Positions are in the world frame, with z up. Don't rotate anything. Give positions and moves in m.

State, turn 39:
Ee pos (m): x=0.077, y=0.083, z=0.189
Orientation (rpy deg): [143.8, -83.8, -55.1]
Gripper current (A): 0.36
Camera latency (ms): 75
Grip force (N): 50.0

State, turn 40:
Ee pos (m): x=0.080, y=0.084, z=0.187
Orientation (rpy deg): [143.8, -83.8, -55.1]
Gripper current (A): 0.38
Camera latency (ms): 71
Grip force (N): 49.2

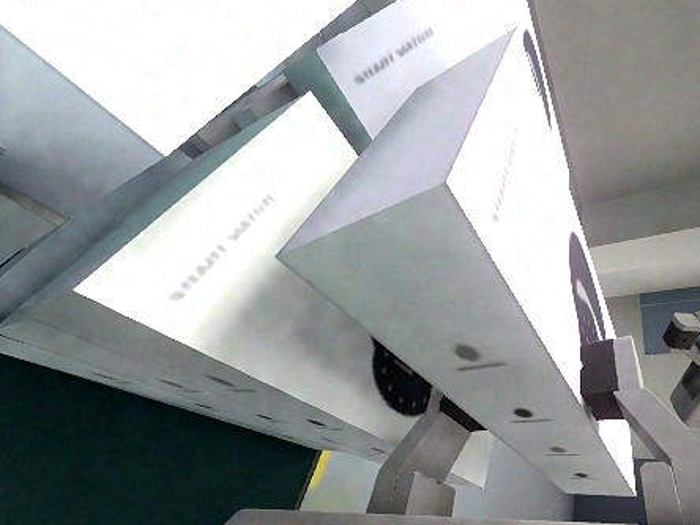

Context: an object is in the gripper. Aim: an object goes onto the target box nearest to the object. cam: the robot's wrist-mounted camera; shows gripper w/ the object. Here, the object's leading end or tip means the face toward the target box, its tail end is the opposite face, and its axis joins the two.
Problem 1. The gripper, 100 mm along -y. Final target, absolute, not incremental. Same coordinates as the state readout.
x=0.080, y=-0.016, z=0.187
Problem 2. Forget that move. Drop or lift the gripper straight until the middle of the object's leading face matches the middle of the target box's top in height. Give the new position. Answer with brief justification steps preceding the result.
Now at x=0.080, y=0.084, z=0.187
Move by x=0.000, y=0.000, z=-0.035
x: 0.080 + 0.000 = 0.080
y: 0.084 + 0.000 = 0.084
z: 0.187 - 0.035 = 0.152
So: x=0.080, y=0.084, z=0.152
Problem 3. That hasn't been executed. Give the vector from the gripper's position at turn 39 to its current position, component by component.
x=0.003, y=0.001, z=-0.002
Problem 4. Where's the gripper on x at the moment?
0.080
